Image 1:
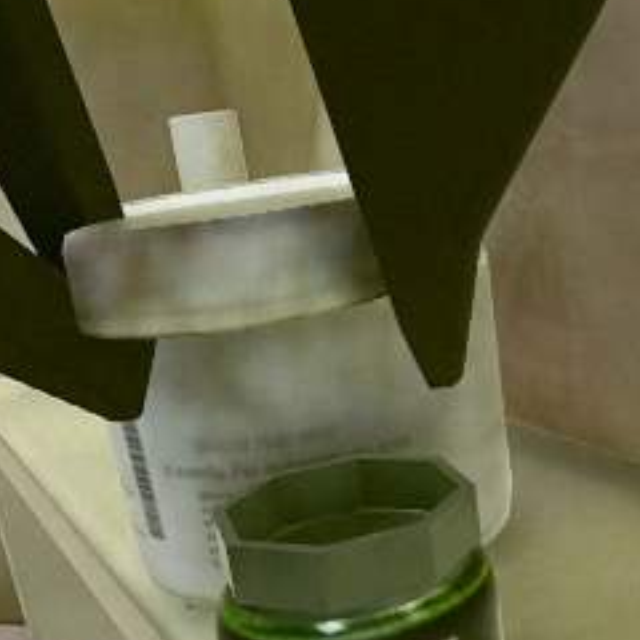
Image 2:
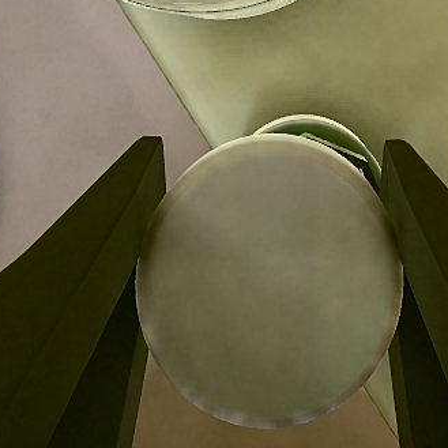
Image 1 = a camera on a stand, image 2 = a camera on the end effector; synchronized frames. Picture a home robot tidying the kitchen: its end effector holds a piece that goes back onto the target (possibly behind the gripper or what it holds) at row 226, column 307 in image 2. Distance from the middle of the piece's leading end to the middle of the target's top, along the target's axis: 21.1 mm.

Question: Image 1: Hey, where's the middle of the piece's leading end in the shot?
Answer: (253, 301)
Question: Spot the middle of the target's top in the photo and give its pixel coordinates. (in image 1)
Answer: (341, 497)
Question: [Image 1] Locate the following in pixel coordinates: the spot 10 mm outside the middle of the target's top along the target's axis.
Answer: (326, 405)
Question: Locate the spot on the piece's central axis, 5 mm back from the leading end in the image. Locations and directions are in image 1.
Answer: (244, 250)
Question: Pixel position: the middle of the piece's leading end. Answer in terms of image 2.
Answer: (271, 262)
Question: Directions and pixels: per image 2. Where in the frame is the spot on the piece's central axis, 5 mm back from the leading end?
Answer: (270, 273)
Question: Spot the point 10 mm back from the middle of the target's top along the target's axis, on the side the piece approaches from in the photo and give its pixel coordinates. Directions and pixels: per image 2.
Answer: (310, 242)
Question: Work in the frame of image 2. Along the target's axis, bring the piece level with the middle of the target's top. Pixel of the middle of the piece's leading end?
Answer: (273, 224)
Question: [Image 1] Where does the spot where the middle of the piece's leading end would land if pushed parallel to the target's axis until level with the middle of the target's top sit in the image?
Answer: (289, 501)
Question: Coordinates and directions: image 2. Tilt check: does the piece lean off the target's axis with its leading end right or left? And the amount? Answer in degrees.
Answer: 1° right
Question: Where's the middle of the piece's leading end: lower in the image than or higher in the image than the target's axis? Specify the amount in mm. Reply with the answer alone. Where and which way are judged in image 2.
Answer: 0.3 mm higher
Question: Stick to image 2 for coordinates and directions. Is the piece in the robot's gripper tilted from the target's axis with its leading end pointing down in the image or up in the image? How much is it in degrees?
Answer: 1° down
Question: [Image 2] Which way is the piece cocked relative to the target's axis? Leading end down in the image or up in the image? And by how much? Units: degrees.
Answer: 1° down
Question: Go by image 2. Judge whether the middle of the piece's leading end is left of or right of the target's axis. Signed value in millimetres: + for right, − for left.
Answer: -5.5
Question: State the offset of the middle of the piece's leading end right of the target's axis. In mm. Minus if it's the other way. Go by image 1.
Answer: -5.3
